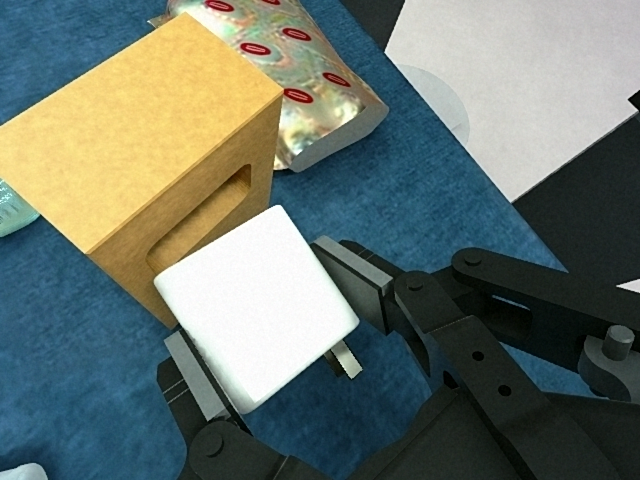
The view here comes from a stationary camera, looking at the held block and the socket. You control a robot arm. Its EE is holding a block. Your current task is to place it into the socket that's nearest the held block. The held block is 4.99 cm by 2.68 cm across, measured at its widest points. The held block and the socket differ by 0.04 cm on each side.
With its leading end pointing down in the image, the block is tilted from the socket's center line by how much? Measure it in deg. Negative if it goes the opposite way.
-15.0

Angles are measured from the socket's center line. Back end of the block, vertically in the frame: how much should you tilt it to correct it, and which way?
15.0°, up

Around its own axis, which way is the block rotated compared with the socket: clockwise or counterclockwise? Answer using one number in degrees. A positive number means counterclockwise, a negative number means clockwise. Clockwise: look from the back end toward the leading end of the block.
-1.0

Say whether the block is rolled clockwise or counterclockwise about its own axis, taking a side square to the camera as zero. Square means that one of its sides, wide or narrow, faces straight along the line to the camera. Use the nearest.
clockwise

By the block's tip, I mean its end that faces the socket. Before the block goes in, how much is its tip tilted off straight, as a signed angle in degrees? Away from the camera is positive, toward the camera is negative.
-6.0°

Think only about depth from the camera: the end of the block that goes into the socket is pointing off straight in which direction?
Toward the camera

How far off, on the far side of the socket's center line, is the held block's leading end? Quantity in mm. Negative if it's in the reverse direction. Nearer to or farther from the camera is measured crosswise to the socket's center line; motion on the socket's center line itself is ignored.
-3.7

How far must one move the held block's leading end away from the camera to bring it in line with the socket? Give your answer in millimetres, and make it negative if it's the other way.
3.7

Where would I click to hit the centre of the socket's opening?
(204, 219)

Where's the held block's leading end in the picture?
(218, 245)

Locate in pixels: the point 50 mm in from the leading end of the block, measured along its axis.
(298, 362)

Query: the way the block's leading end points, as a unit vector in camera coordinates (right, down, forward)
[-0.57, -0.82, 0.04]

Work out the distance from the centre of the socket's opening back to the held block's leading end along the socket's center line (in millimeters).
11.8 mm

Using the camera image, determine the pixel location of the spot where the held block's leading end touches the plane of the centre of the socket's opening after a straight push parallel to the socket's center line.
(194, 224)
